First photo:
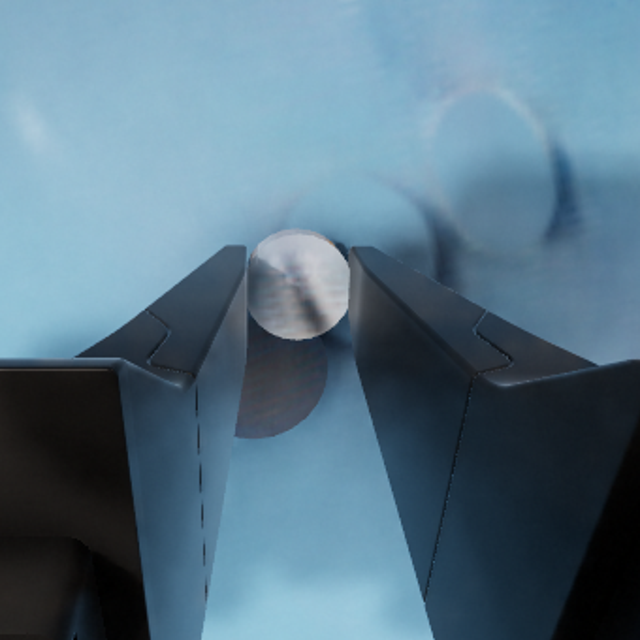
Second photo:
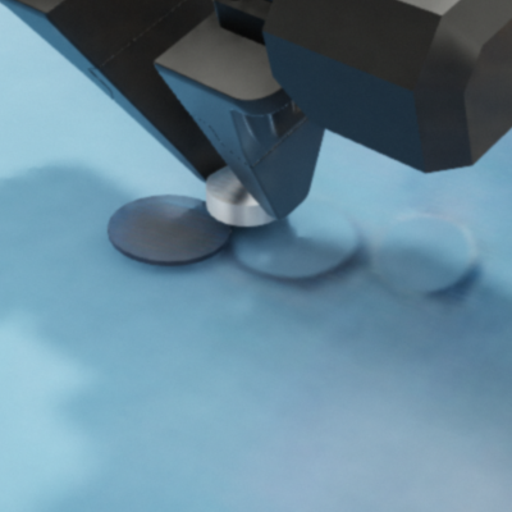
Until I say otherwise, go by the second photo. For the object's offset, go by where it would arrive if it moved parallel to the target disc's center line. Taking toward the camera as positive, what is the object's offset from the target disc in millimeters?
-8 mm

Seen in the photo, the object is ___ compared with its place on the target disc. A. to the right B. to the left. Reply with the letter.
A

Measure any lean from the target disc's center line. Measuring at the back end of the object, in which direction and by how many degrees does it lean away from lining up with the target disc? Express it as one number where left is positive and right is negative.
+2°
